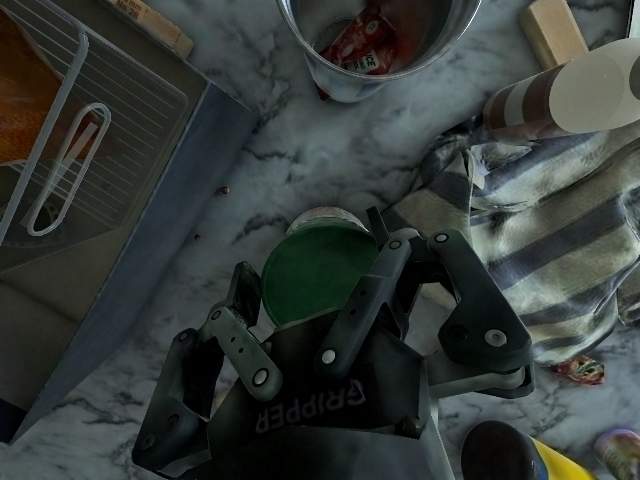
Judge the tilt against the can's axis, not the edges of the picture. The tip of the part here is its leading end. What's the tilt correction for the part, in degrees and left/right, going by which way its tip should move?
4° left
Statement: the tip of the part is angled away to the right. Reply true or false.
true
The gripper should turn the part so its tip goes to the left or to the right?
So the tip goes to the left.
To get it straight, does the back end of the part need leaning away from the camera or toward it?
Toward the camera
